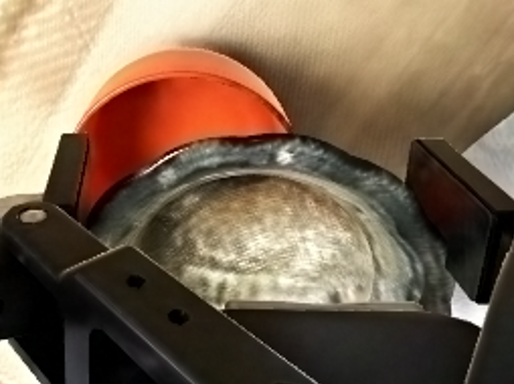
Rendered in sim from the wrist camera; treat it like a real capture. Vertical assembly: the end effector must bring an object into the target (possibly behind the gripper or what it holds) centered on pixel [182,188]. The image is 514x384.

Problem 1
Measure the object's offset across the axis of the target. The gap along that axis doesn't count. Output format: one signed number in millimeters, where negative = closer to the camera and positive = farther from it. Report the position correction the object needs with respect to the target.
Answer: -9.3

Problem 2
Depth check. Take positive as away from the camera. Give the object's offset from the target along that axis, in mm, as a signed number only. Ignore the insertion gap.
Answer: +9.3

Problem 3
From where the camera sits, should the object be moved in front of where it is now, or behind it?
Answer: in front

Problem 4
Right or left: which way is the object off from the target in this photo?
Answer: It's off to the right.
